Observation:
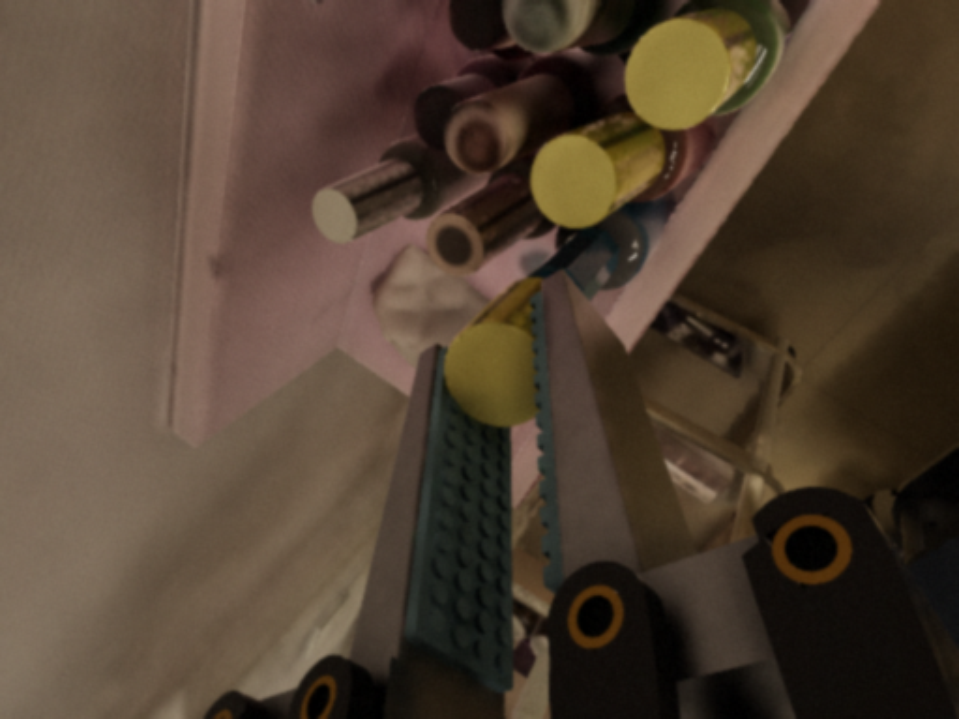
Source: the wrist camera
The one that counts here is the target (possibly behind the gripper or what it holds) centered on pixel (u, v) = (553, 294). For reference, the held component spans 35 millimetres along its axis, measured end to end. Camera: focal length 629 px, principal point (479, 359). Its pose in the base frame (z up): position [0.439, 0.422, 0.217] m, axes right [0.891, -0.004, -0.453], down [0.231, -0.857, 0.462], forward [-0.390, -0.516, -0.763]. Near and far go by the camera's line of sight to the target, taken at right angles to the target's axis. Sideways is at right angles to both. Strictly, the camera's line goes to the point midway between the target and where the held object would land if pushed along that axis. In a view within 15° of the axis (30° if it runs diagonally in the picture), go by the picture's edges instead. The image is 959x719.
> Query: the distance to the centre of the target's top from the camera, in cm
16.1 cm

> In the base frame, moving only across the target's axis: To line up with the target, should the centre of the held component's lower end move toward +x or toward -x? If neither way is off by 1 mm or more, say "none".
-x

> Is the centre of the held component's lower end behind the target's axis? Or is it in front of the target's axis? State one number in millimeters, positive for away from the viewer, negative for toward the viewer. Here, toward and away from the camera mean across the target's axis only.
-2.1

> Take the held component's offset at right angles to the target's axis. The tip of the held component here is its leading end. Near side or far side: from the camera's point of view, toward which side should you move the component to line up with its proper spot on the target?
Far side

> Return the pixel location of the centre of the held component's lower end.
(535, 321)

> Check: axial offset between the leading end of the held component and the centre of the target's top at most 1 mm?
no

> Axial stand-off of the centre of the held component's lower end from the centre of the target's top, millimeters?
17.2 mm

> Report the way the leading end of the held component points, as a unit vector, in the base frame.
[-0.18, -0.18, -0.97]

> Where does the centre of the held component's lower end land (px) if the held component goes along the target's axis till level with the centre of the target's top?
(562, 293)

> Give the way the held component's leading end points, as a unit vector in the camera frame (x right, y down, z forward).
[0.28, -0.33, 0.90]

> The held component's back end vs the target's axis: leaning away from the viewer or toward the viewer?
toward

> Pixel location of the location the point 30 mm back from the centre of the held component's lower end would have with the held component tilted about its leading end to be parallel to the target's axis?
(476, 386)

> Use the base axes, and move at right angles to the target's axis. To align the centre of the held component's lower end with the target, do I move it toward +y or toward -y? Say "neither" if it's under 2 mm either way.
neither

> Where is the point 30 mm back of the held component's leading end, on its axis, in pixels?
(503, 366)

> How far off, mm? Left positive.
-1.4 mm

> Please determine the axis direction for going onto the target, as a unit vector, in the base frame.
[0.00, 0.00, -1.00]

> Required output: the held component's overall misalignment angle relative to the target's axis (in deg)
15°
